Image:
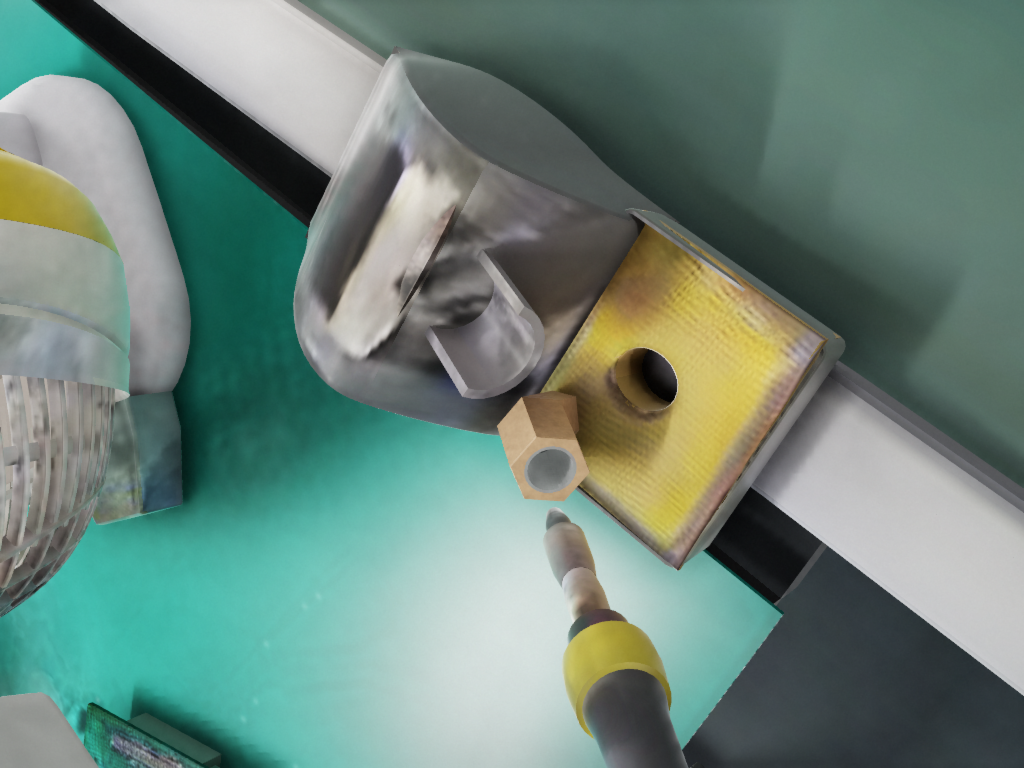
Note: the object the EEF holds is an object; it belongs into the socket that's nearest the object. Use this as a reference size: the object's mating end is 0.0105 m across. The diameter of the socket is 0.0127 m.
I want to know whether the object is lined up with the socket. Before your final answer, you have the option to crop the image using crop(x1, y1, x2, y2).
crop(430, 410, 660, 640)
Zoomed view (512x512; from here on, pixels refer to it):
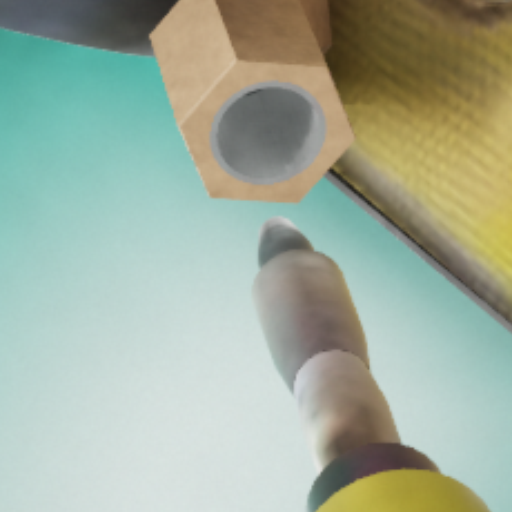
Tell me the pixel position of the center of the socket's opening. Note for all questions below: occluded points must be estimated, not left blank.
[268, 133]
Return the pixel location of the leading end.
[274, 225]
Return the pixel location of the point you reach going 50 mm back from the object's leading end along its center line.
[357, 451]
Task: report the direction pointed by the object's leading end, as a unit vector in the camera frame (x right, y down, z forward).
[-0.13, -0.35, 0.93]
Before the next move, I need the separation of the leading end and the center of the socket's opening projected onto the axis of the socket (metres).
0.0197 m
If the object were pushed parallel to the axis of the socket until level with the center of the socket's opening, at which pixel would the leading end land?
[244, 141]
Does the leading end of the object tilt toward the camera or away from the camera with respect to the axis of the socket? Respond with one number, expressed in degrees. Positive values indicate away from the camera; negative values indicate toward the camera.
5
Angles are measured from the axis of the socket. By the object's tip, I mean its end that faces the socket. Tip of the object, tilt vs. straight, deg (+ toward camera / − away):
-5°
